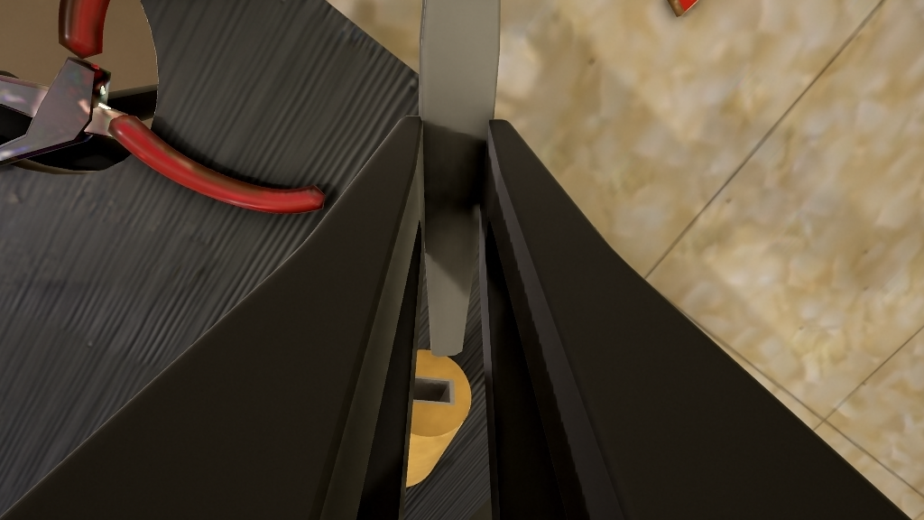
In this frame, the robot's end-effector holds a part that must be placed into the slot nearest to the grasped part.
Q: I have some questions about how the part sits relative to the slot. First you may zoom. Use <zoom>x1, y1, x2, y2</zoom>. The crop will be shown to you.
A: <zoom>340, 210, 580, 450</zoom>
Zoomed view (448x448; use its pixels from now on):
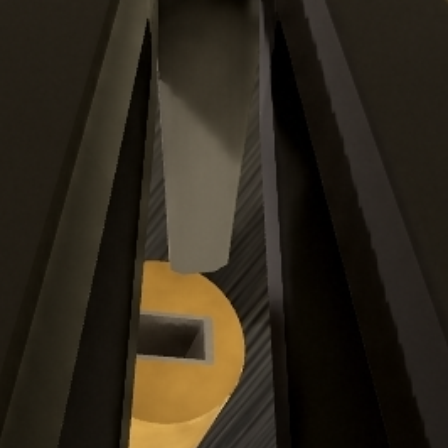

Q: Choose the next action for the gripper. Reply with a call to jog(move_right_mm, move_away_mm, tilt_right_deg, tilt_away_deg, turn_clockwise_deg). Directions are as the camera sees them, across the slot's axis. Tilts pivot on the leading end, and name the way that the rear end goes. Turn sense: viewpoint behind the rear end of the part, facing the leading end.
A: jog(-0.7, 1.6, 12, 5, 7)

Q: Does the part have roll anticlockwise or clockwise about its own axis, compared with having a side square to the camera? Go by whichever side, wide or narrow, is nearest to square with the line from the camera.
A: Anticlockwise
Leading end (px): [198, 267]
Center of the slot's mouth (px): [162, 335]
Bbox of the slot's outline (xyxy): [117, 312, 205, 360]
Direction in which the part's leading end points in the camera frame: [-0.05, 0.72, 0.69]
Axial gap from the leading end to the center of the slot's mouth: 23 mm
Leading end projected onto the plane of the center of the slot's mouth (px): [162, 346]
